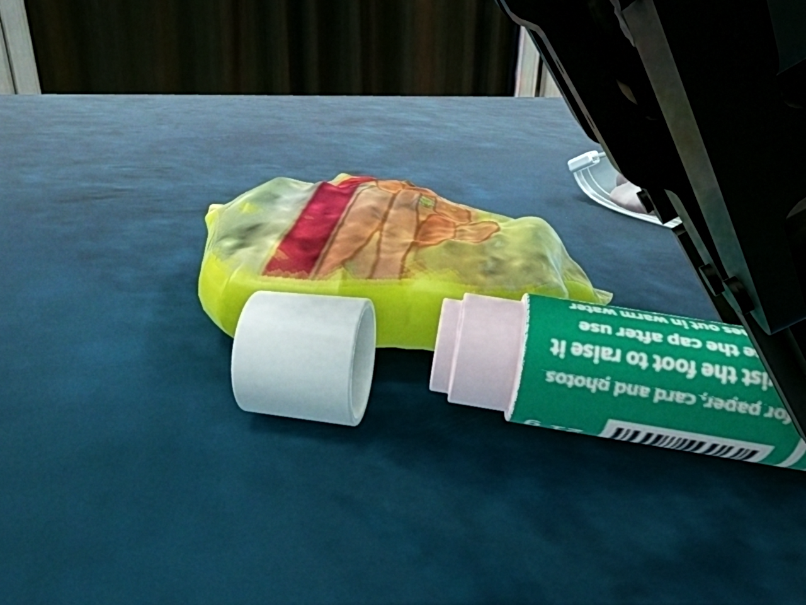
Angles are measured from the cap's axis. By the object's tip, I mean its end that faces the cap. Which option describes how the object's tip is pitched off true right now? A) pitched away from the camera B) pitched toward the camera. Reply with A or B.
B
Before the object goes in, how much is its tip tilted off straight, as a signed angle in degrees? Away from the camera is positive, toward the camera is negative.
-3°
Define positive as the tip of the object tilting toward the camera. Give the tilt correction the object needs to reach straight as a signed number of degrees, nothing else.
-3
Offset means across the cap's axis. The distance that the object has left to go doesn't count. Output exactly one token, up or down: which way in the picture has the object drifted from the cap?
up
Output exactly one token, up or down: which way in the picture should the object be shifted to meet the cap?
down
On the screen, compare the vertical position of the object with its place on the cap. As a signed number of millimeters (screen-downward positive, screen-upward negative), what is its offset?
-5.2 mm
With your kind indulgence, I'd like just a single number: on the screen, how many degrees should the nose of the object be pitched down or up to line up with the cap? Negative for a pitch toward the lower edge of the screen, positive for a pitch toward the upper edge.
-3°
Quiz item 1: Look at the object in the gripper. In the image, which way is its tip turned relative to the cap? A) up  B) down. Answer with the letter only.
A
